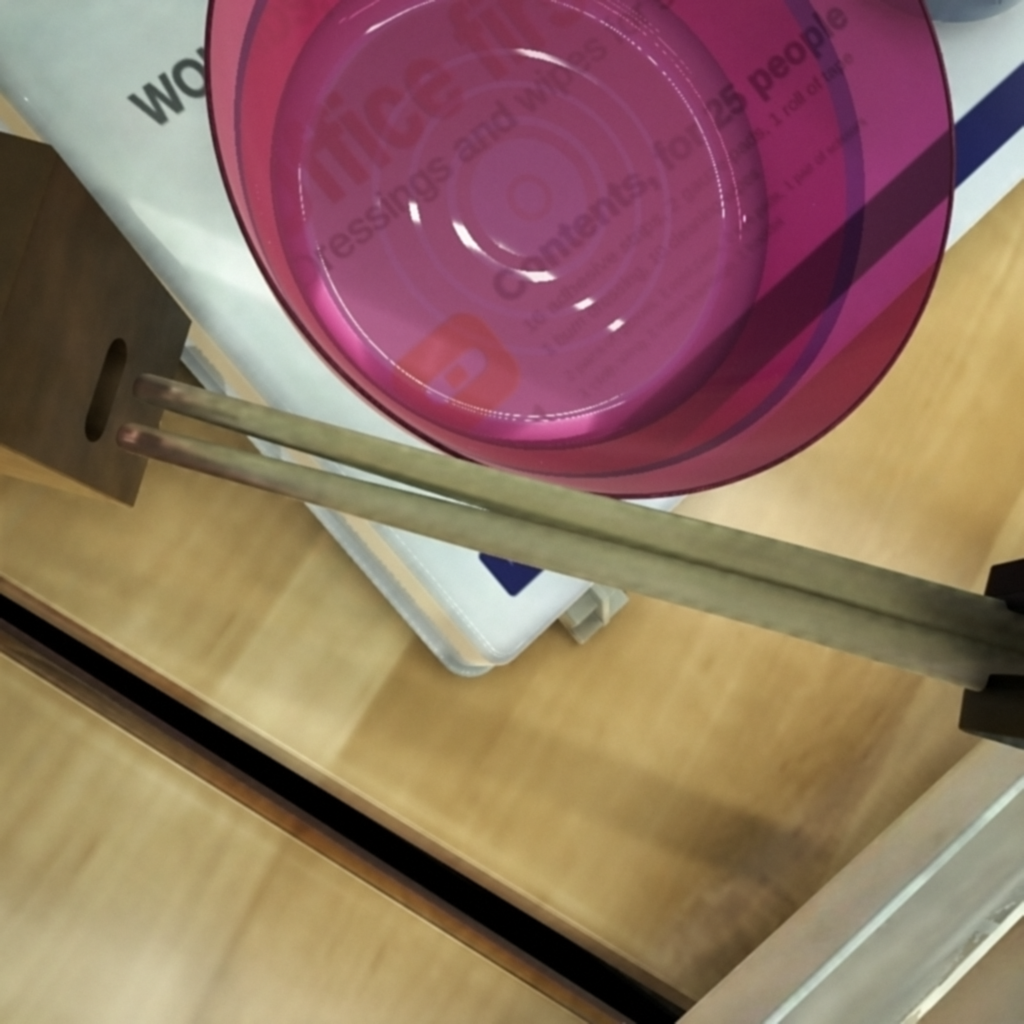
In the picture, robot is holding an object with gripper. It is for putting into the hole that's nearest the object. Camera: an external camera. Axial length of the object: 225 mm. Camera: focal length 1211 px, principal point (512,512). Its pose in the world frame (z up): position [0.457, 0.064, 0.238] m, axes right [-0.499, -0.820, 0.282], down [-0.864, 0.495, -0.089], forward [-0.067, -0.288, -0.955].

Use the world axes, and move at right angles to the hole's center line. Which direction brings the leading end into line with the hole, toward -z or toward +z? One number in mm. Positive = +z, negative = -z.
-9
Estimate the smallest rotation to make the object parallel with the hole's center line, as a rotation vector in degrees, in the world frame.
[2, -2, 1]
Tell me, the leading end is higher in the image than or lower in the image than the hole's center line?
lower
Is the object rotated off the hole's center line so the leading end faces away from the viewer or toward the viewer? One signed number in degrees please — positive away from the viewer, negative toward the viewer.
3
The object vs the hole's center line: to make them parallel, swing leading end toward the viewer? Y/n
yes
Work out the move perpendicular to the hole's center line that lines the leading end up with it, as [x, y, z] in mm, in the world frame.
[0.6, -4.2, -9.1]
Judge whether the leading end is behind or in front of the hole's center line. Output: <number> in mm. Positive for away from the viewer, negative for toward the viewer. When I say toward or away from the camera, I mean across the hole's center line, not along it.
-10
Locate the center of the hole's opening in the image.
(106,389)
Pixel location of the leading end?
(127,409)
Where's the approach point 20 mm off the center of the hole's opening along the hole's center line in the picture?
(244,427)
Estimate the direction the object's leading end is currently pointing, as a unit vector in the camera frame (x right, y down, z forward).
[-0.96, -0.27, 0.06]
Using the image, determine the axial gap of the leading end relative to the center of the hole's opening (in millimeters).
7 mm
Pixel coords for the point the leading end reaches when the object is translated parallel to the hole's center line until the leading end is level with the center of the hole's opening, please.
(77,396)
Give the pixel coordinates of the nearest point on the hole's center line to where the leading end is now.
(153,402)
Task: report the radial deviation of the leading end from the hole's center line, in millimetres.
10 mm
